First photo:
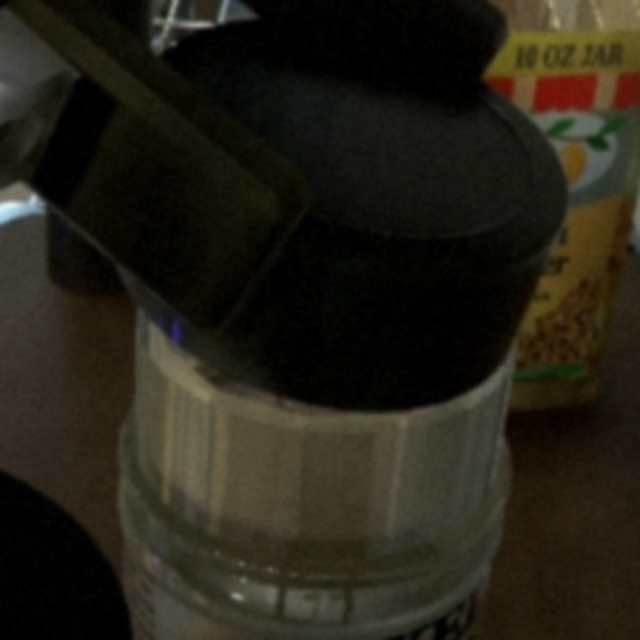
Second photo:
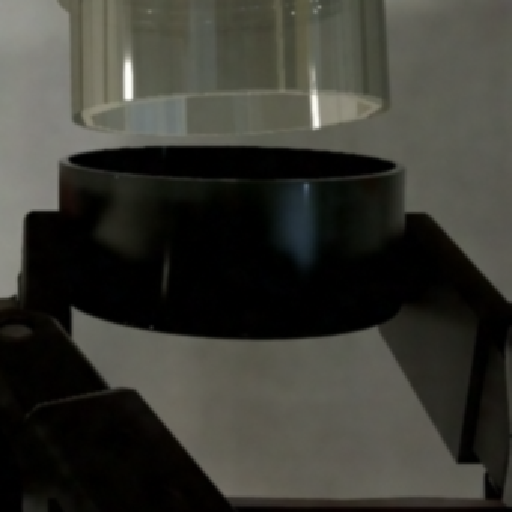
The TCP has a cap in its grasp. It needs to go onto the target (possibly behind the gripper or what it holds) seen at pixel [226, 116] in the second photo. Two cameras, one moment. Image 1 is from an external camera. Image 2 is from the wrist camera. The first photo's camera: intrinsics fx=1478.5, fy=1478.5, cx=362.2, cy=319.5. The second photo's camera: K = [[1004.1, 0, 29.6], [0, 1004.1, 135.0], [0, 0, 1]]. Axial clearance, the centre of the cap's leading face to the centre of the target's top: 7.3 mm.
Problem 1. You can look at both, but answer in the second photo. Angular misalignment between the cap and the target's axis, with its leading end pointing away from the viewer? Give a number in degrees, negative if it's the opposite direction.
-12
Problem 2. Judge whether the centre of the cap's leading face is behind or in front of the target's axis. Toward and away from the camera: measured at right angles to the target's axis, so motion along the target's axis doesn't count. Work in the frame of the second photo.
In front
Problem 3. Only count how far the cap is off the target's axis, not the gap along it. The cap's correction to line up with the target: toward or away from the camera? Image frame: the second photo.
Away
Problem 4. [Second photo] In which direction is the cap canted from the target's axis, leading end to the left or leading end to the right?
Right
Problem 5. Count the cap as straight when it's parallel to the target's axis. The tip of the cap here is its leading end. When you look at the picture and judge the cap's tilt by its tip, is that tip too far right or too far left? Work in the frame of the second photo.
The tip is too far right.
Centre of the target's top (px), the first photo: [328, 318]
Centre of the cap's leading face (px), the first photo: [318, 269]
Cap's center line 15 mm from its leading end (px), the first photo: [348, 176]
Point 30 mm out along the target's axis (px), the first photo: [347, 112]
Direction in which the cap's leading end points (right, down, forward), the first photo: [-0.27, 0.76, 0.60]
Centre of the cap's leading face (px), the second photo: [226, 160]
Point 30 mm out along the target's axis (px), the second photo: [234, 302]
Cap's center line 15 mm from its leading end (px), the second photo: [225, 252]
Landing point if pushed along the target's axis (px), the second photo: [225, 115]
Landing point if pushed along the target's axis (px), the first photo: [314, 316]
